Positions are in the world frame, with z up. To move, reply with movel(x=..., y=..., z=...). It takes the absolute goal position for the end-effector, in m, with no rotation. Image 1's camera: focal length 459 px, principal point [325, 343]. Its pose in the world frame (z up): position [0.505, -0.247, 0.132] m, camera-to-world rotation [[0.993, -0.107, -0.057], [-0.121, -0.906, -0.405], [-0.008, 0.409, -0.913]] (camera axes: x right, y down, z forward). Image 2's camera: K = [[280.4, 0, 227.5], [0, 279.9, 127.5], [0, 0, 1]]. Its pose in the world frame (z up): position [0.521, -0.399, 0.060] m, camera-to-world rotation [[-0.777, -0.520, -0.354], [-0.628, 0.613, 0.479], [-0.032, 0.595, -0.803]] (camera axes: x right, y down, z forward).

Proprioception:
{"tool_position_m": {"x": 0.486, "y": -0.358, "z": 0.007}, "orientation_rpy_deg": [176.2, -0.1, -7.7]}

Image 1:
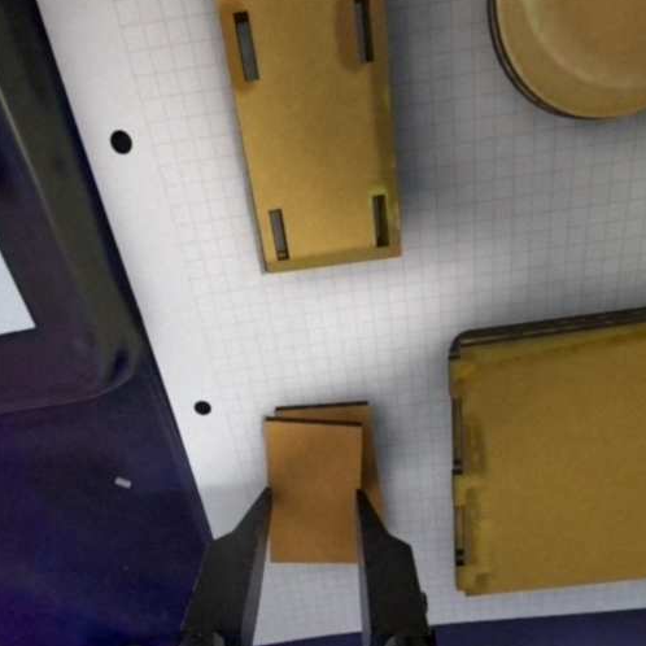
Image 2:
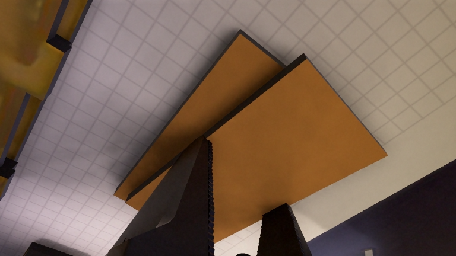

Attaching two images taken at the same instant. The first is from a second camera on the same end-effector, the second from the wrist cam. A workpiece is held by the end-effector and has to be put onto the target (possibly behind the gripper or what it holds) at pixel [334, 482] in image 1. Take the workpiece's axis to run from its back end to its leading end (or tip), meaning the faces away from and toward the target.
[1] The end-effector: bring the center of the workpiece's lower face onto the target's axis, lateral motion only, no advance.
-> movel(x=0.493, y=-0.355, z=0.007)
